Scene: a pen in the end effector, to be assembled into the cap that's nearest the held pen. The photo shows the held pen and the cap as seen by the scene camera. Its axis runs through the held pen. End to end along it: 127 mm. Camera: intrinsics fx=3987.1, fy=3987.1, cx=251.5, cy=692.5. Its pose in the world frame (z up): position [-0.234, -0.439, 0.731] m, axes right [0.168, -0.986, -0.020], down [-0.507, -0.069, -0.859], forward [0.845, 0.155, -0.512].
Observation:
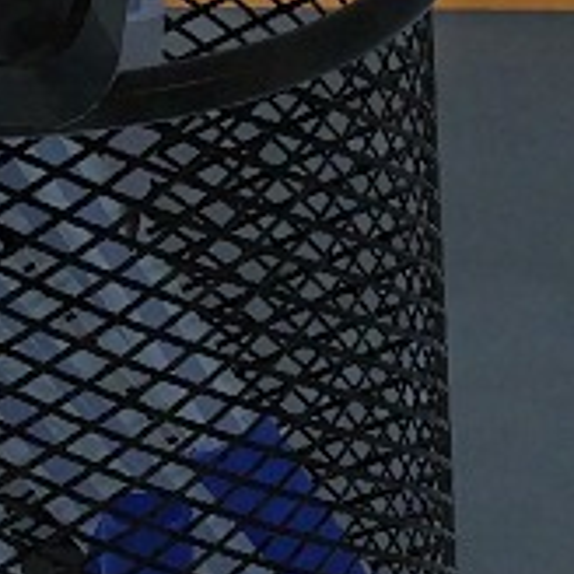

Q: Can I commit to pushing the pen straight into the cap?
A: No. Shift the pen 5.4 mm closer to the camera. Then guide it straight in.
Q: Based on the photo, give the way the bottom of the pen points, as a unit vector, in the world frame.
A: [-0.03, 0.01, -1.00]
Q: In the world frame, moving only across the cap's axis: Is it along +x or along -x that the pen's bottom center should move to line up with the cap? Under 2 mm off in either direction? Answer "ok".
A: -x
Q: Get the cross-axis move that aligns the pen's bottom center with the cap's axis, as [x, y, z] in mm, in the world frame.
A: [-5.2, -1.6, 0.0]
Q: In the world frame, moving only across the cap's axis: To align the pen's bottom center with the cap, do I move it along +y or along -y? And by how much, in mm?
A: 1.6 mm -y
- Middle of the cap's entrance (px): [146, 511]
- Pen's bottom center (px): [131, 250]
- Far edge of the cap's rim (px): [145, 493]
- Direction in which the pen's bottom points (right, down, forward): [0.00, 0.87, 0.49]
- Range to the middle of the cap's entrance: 40.3 cm
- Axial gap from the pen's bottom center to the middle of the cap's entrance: 26.3 mm
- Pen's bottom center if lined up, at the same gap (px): [137, 273]
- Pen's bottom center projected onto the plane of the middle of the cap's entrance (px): [141, 486]
